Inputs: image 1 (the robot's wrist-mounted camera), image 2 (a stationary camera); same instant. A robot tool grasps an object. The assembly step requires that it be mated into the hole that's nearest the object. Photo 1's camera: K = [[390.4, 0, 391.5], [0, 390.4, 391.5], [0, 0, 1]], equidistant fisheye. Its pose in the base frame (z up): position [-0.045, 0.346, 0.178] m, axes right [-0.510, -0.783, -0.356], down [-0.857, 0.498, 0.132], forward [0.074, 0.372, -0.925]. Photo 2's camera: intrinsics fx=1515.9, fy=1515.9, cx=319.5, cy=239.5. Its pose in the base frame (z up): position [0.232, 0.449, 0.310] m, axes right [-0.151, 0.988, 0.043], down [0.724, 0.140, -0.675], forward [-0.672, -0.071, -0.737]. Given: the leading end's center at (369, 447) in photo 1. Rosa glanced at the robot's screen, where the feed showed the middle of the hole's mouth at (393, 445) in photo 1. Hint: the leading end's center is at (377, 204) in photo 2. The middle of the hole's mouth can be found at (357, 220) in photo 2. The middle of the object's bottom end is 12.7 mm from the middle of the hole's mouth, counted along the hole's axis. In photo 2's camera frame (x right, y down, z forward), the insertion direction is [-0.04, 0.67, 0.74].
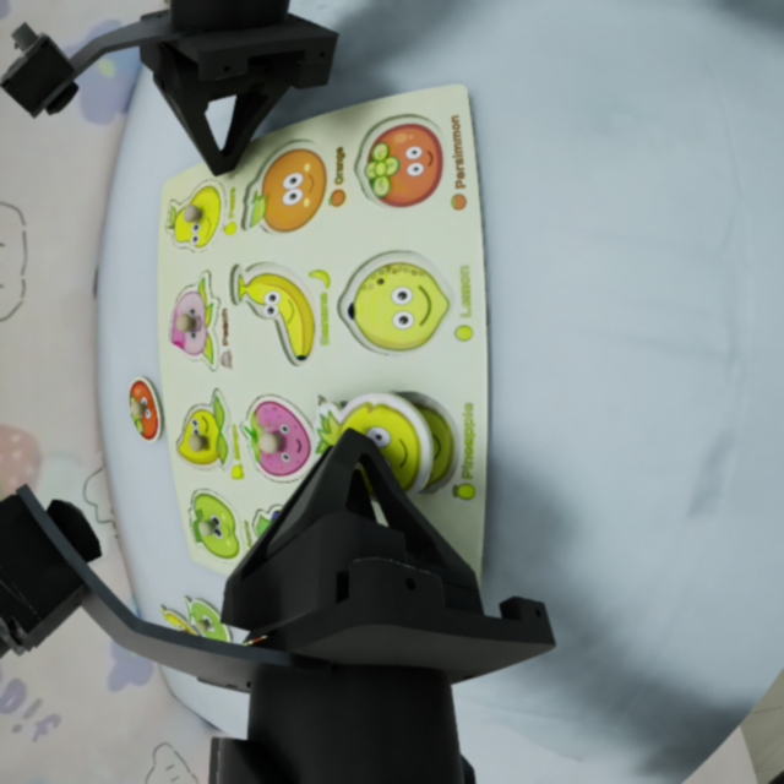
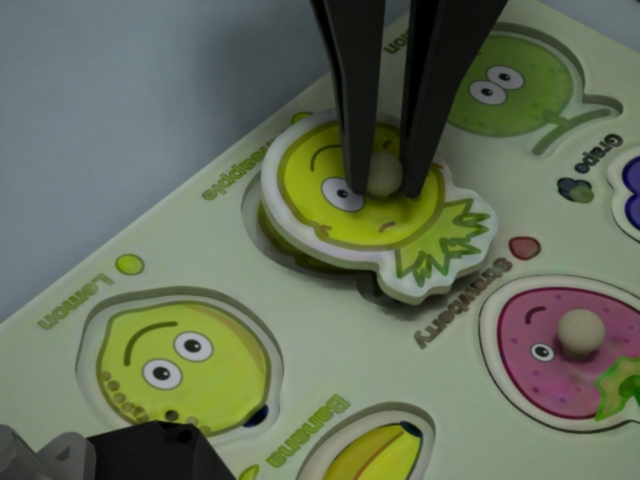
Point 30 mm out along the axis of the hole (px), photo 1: (368, 463)
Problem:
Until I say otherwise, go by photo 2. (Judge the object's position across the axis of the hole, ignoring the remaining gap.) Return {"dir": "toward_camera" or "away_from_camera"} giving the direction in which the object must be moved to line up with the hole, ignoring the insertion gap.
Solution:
{"dir": "away_from_camera"}
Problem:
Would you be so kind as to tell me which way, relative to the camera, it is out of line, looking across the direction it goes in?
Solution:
Toward the camera
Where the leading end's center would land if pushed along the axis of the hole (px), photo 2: (373, 237)
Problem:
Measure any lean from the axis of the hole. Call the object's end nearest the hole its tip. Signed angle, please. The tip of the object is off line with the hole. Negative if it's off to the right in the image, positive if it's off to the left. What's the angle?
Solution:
6°
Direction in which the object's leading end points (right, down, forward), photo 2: [-0.13, 0.58, 0.80]
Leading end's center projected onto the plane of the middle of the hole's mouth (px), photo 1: (379, 441)
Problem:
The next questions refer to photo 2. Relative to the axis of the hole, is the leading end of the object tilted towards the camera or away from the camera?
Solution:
Away
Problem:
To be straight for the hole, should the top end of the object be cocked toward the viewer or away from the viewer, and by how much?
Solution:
Away from the viewer, 6°
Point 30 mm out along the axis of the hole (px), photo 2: (364, 142)
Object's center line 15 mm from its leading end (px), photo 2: (386, 170)
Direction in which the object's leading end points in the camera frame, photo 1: [0.49, -0.10, 0.87]
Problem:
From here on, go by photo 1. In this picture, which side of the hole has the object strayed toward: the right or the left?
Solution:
It has strayed toward the left.
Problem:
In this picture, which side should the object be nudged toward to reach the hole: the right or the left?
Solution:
It should be nudged toward the right.
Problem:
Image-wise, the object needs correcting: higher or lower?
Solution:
Lower
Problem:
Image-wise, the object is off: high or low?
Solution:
High
